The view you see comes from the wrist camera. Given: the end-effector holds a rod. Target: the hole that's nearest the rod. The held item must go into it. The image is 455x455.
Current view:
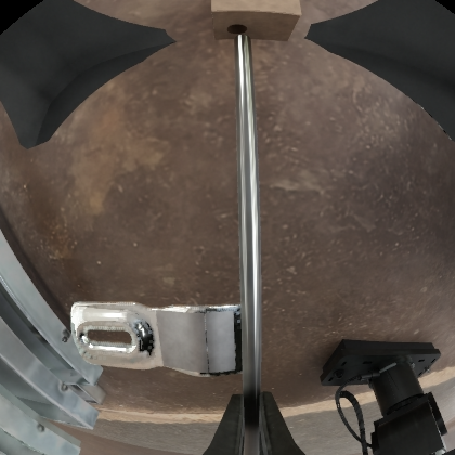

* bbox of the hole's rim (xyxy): [226, 24, 247, 33]

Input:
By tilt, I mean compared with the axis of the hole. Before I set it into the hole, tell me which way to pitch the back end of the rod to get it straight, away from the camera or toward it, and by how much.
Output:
Away from the camera by 15°

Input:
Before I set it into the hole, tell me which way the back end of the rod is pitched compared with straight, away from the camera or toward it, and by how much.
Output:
Toward the camera by 15°
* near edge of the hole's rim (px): (236, 24)
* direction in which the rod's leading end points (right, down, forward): [-0.03, -0.98, -0.19]
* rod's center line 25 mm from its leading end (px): (244, 75)
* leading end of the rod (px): (242, 38)
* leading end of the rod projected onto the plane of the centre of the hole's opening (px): (241, 30)

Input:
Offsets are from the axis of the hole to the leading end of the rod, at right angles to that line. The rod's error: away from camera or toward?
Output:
Away from the camera.
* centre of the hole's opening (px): (237, 29)
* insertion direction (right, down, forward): [-0.03, -0.90, -0.44]
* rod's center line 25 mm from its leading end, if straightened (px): (244, 82)
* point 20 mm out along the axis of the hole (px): (238, 62)
